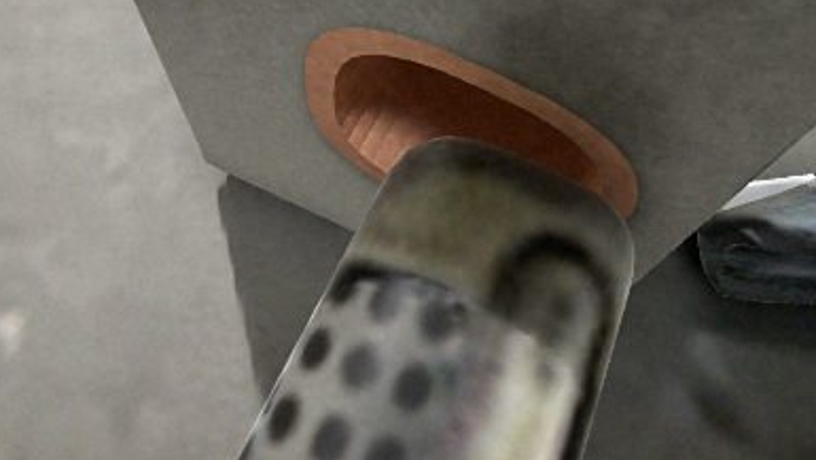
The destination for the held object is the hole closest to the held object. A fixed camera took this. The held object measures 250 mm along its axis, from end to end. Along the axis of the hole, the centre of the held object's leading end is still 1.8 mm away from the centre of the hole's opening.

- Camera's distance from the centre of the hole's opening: 9.5 cm
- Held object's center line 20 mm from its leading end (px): [458, 339]
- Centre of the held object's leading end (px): [517, 199]
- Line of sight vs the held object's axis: 64.4°
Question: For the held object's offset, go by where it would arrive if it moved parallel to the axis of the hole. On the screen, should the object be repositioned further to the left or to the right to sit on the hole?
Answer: It should be repositioned further to the left.
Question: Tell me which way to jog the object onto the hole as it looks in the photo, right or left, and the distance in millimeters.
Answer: Left, 9.7 millimeters
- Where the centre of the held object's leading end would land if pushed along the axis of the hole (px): [522, 188]
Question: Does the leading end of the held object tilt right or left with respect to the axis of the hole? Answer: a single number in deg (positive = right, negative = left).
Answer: -0.2
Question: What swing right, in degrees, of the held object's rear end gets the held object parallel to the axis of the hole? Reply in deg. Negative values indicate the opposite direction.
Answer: -0.2
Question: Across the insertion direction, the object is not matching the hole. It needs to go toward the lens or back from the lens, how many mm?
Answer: Toward the lens, 1.2 mm.
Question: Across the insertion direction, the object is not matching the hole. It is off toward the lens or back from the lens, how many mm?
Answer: Back from the lens, 1.2 mm.
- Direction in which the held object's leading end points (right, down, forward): [0.38, -0.76, 0.52]
